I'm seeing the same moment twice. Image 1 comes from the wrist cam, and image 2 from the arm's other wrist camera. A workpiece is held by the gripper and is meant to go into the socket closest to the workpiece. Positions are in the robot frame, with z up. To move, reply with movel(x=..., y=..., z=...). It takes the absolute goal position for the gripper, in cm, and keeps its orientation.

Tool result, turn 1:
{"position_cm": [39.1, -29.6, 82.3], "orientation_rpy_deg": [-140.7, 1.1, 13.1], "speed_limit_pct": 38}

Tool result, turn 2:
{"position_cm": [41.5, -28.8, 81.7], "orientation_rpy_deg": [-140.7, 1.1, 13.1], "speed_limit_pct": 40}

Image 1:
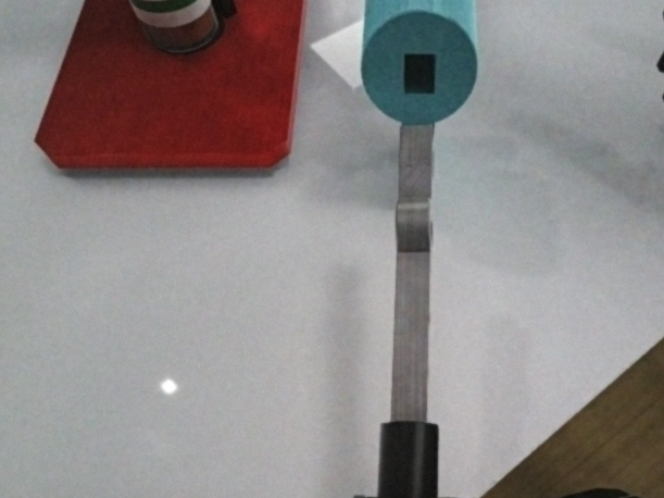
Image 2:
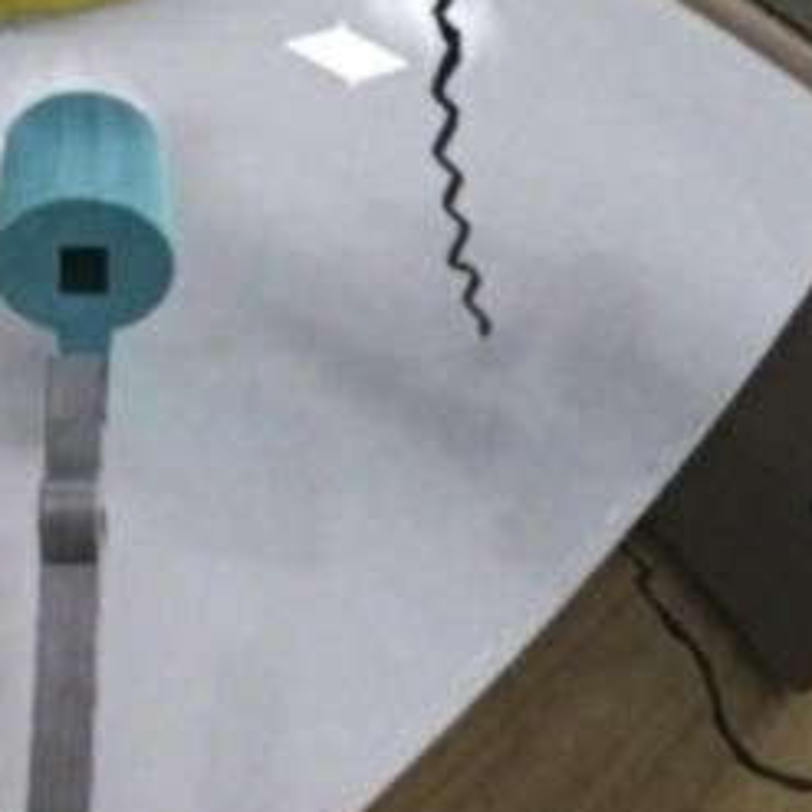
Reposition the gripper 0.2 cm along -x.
movel(x=41.3, y=-28.8, z=81.7)
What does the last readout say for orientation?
[-140.7, 1.1, 13.1]
